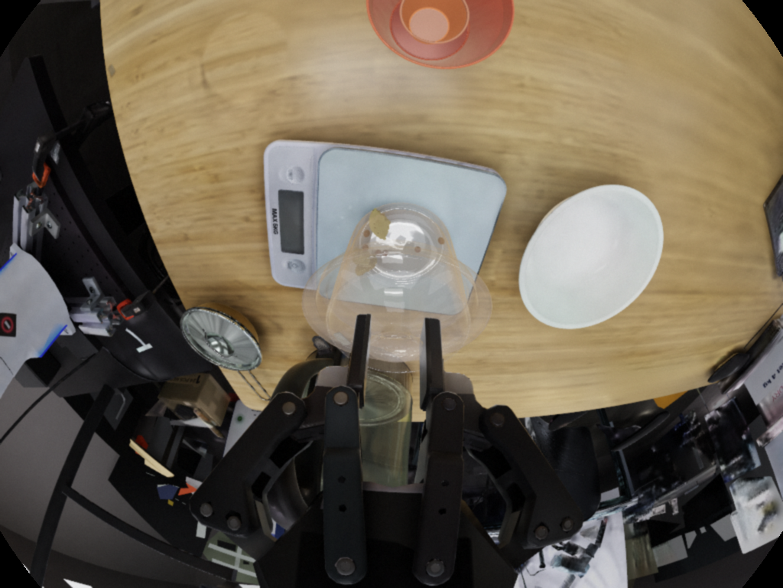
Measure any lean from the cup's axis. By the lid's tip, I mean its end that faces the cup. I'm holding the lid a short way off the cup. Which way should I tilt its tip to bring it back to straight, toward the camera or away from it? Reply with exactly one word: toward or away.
away
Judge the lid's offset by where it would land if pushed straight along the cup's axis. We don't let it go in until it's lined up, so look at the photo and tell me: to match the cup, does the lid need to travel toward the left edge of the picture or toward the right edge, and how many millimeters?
Toward the right edge, 1.2 mm
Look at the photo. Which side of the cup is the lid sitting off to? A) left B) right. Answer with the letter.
A
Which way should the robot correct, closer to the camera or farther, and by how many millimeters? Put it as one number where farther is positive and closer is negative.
+33.9 mm
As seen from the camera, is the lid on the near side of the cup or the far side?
near
